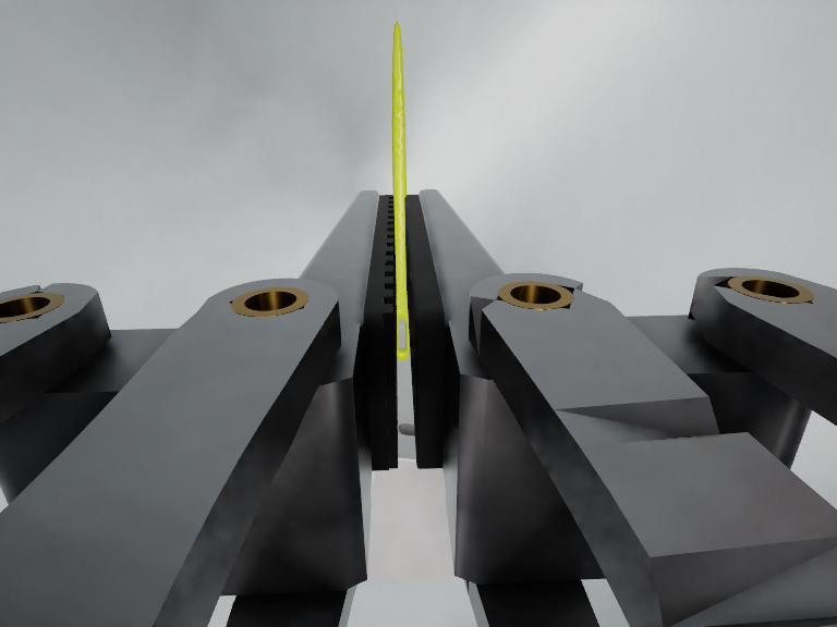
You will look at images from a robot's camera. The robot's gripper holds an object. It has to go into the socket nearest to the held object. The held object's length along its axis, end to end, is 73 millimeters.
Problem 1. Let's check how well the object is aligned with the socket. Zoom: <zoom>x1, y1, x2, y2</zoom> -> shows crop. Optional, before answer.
<zoom>300, 210, 530, 440</zoom>
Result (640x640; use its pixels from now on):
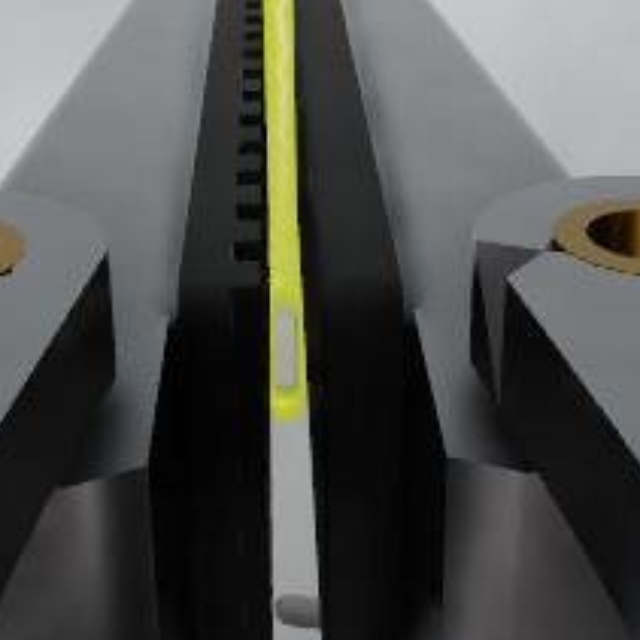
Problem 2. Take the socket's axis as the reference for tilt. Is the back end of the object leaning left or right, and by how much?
Left, 11°
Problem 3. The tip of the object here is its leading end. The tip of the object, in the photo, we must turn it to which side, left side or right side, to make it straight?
left
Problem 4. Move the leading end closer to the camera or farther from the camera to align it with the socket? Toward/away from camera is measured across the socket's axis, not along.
closer
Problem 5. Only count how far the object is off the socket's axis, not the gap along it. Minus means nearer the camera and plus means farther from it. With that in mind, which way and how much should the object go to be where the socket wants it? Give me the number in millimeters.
-2 mm
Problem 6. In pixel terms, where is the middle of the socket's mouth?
(306, 611)
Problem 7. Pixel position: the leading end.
(286, 419)
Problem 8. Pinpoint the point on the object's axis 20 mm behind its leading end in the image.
(282, 215)
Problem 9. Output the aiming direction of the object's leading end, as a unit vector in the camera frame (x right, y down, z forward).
[0.00, 0.88, 0.47]
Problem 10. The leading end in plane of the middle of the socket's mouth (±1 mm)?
no
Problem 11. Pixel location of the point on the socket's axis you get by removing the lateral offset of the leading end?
(346, 447)
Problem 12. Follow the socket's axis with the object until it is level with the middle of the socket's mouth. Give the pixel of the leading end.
(250, 583)
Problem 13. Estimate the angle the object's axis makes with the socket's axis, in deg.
11
